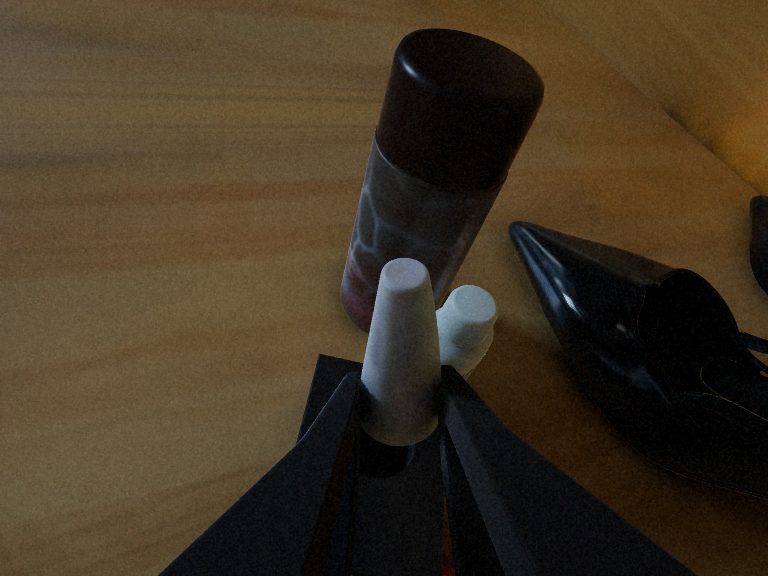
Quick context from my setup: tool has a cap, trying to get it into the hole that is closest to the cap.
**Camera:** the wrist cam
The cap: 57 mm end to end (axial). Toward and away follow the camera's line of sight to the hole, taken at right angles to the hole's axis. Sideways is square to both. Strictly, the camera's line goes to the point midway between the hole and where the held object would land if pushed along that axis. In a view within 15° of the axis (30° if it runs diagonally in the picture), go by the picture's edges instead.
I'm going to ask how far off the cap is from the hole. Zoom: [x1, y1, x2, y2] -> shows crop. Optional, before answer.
[260, 240, 550, 530]
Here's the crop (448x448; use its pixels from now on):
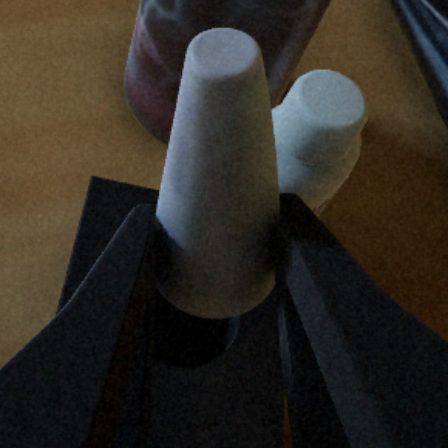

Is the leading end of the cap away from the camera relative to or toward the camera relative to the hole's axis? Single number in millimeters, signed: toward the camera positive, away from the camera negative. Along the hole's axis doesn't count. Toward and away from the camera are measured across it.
-2.3

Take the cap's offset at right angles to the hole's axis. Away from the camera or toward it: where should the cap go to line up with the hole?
Toward it

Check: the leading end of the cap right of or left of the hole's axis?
right

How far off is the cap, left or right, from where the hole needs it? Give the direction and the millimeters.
0.9 mm right

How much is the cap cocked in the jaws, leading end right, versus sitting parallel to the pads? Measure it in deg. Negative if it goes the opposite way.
0

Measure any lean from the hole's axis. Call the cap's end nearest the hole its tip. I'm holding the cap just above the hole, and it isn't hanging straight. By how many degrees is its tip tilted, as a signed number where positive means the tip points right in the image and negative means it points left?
11°

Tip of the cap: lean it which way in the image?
Left
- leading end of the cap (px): (213, 260)
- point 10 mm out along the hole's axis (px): (191, 290)
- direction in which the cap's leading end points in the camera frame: [0.00, 0.64, 0.76]
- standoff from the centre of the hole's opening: 20.6 mm
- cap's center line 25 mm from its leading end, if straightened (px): (251, 193)
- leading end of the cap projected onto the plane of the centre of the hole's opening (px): (190, 301)
